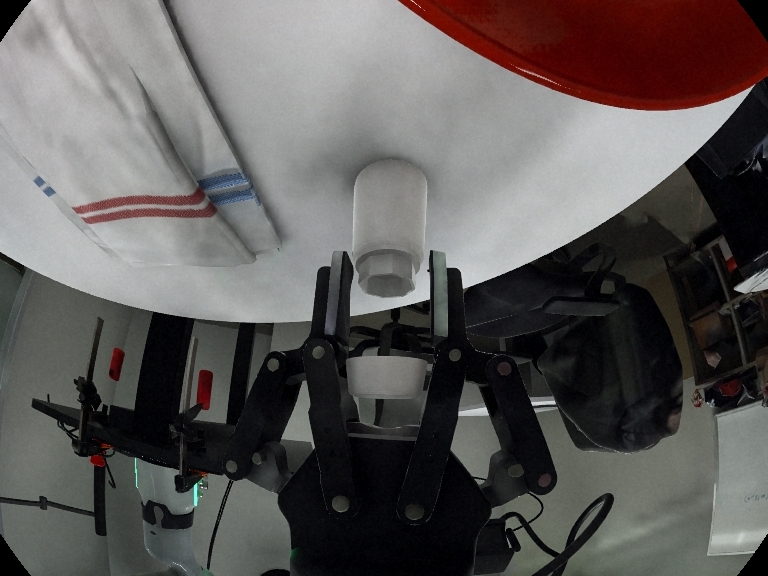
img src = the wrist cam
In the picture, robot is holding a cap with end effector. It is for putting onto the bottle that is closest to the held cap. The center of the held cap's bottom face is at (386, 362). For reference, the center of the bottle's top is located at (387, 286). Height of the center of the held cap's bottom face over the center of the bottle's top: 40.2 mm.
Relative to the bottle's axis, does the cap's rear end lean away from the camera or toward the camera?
Away
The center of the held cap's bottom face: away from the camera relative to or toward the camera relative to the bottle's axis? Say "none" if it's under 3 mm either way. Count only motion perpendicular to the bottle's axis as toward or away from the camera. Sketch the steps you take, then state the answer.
Leading end at (386, 362), bottle at (387, 286)
Gap along the axis ≈ 40.2 mm
Pushed straight on, it lands at (388, 274)
Its miss has a component of 12.5 px toward the camera
Scale that way ≈ 0.98 px/mm
Offset = 12.5 / 0.98 = 12.8 mm
Final answer: Toward
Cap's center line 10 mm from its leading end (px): (385, 387)
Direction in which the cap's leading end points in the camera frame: [0.03, -0.93, 0.37]
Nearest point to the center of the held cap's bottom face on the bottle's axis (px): (384, 368)
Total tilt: 5°
